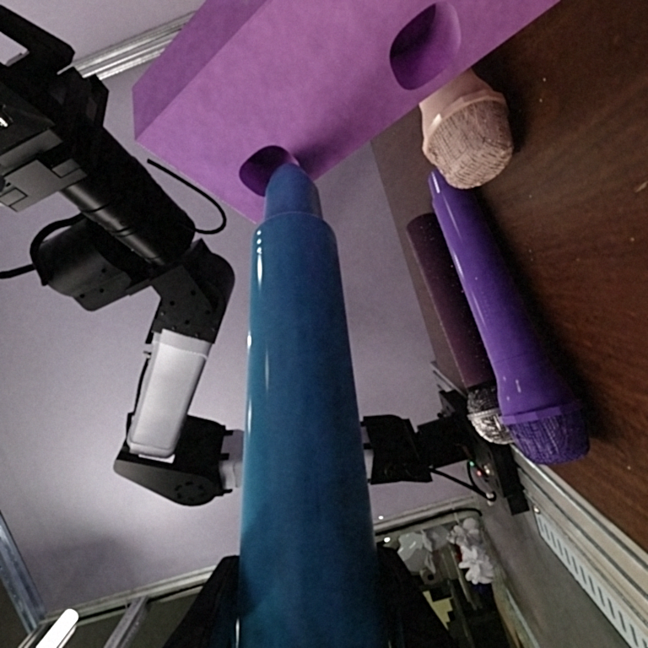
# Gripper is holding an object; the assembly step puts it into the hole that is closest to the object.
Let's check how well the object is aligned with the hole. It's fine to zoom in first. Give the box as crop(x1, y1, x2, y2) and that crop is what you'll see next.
crop(170, 110, 400, 340)
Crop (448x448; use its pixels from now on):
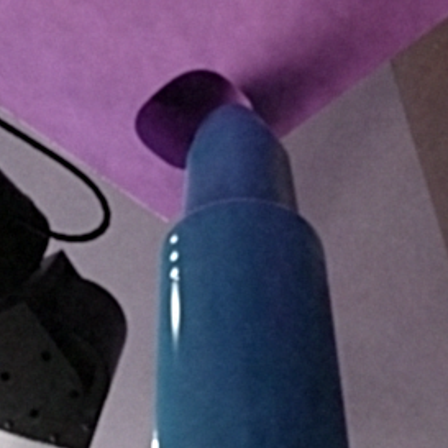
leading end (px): (238, 135)
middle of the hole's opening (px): (195, 123)
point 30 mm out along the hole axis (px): (224, 226)
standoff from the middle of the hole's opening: 3.8 mm
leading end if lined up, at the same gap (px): (199, 135)
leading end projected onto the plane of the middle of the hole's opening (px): (234, 123)

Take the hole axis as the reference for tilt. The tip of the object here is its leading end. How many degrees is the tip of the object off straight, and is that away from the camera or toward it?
4.7°, away from the camera

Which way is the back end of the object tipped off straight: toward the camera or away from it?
The back end is tipped toward the camera.

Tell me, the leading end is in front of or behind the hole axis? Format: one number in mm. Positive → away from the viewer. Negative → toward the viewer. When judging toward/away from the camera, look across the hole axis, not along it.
3.0

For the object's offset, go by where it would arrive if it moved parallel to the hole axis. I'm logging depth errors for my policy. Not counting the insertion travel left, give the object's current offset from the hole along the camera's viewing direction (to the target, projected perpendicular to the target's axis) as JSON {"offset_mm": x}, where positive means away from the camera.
{"offset_mm": 3.0}

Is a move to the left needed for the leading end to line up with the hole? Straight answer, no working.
yes

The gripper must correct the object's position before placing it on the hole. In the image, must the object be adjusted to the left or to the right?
To the left
